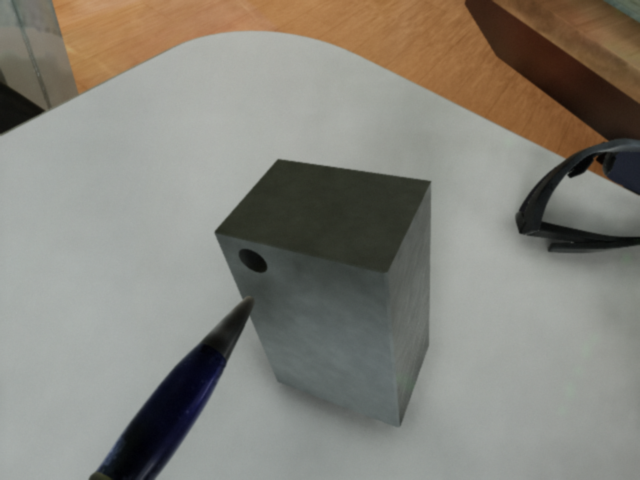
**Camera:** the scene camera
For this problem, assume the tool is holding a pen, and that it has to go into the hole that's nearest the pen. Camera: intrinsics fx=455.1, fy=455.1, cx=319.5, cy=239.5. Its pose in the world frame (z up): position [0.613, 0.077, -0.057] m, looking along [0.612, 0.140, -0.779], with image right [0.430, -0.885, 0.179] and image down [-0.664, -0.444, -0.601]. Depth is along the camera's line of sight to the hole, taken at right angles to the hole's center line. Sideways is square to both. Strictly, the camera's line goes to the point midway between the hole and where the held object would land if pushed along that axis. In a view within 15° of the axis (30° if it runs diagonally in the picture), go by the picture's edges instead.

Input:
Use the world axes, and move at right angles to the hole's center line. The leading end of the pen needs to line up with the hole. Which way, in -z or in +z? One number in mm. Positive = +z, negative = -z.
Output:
+0.7

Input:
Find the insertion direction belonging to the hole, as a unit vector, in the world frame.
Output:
[1.00, 0.00, 0.00]

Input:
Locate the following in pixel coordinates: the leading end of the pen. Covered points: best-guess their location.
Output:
(251, 298)

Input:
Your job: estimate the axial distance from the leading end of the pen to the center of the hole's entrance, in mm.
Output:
10.4 mm

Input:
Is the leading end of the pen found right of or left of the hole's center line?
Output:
right

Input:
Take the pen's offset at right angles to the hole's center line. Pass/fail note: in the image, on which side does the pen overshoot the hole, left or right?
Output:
Right

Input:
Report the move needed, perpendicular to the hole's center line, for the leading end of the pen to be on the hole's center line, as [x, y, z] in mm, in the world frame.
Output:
[0.0, 5.8, 0.7]

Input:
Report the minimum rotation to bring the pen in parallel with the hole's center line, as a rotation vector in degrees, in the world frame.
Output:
[0, -3, -1]

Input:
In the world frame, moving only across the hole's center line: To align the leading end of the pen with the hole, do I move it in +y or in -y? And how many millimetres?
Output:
+y, 5.8 mm

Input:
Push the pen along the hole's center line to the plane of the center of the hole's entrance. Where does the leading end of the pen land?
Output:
(270, 271)

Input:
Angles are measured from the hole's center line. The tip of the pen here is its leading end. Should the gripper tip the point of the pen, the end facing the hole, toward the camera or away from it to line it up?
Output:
Toward the camera

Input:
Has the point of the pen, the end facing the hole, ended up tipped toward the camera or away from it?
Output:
Away from it

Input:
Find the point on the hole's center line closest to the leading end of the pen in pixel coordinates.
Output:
(232, 287)

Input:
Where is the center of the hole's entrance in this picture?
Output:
(252, 260)

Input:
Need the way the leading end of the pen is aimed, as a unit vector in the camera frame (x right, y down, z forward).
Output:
[0.41, -0.63, 0.66]
